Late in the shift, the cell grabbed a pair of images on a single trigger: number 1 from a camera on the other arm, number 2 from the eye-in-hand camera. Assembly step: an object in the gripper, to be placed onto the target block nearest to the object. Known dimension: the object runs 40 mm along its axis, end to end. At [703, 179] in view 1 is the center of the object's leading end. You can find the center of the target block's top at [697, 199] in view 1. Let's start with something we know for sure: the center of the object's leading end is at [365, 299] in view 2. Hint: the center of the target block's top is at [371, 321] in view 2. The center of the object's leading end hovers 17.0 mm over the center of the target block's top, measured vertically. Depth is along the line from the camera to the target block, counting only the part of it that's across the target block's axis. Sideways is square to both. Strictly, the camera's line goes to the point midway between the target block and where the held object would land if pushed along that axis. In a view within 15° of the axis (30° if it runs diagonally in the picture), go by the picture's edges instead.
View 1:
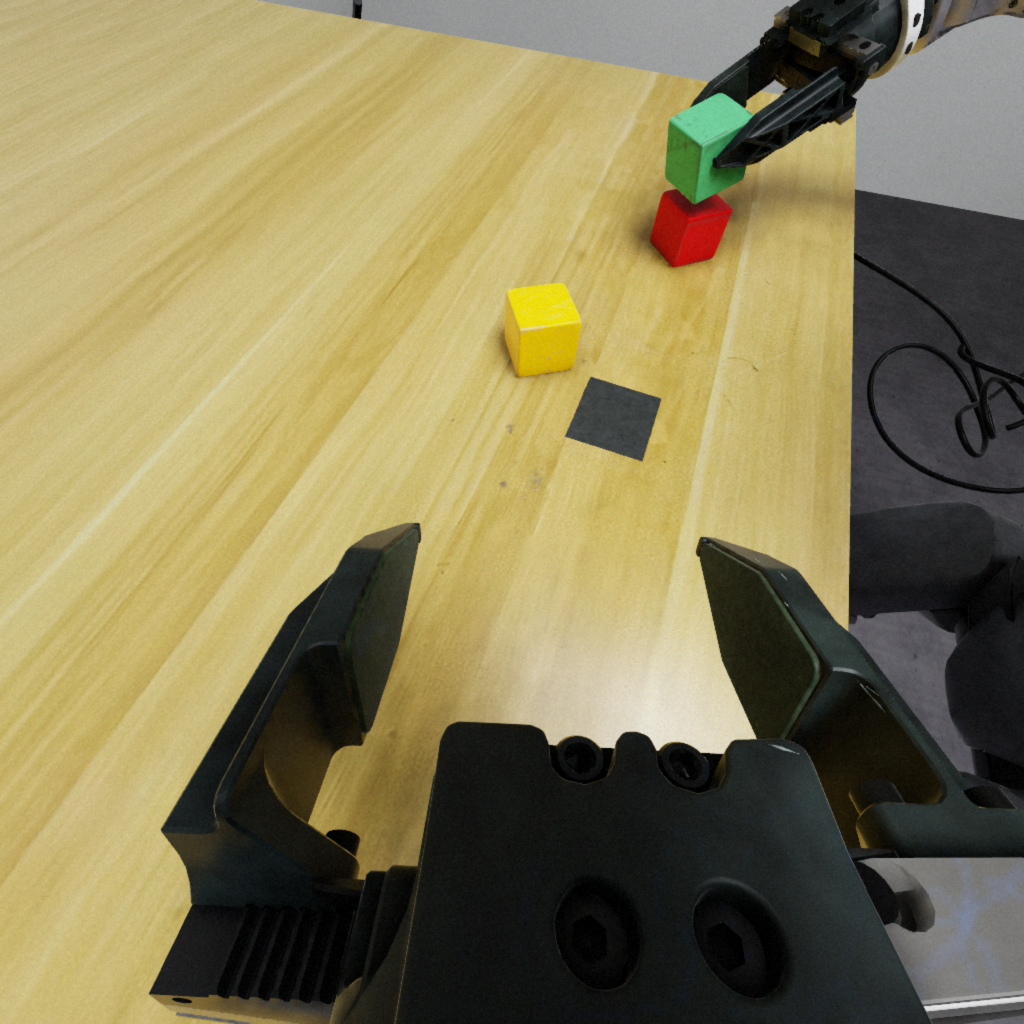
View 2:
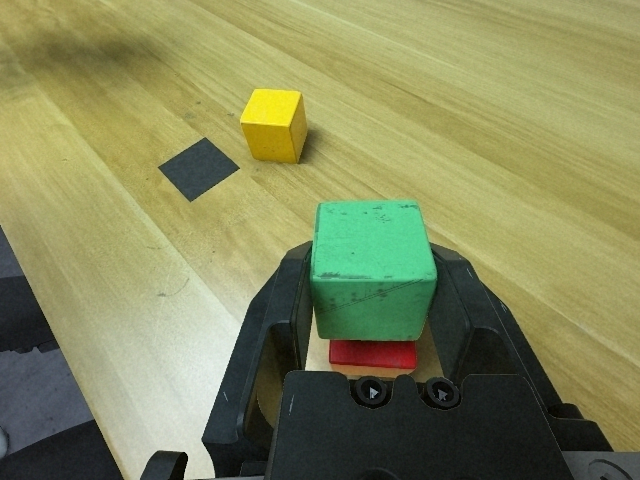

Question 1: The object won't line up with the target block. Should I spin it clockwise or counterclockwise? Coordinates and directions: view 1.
Spin it 2° clockwise.

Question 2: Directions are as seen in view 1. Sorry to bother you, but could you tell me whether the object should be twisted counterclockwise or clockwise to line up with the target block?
Clockwise

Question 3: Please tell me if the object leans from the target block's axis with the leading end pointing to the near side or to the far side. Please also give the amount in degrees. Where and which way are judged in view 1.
11° to the far side

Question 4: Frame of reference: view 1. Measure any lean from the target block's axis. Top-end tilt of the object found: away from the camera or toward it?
The top end is tilted 11° toward the camera.

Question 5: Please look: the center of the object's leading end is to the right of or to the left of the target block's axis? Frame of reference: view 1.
left

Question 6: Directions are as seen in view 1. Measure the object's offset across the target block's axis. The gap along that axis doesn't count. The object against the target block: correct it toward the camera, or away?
away

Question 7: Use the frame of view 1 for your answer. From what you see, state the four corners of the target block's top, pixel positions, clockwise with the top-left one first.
[662, 190], [705, 182], [734, 209], [689, 218]

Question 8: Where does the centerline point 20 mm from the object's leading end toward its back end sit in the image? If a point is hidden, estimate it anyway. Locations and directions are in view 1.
[707, 150]

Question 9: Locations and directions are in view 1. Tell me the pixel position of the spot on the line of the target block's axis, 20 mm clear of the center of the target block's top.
[707, 170]

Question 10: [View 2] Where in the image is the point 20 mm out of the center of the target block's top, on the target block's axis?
[375, 309]

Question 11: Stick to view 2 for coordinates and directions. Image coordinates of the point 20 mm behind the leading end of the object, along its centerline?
[367, 270]

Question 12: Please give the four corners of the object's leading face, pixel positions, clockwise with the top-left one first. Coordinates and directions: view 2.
[322, 265], [405, 264], [419, 342], [317, 340]

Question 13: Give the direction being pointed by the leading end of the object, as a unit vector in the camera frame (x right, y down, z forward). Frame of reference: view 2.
[0.07, 0.71, 0.70]

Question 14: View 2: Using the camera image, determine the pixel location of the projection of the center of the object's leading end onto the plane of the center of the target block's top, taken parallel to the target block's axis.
[363, 310]

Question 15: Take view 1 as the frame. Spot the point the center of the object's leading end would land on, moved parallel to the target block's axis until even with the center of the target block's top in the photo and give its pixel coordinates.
[694, 203]

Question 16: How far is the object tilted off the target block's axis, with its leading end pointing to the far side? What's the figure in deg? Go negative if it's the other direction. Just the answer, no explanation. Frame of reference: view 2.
-15

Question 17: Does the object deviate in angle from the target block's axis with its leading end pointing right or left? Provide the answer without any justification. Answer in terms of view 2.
right

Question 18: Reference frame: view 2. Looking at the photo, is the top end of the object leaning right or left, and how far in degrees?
Left, 4°
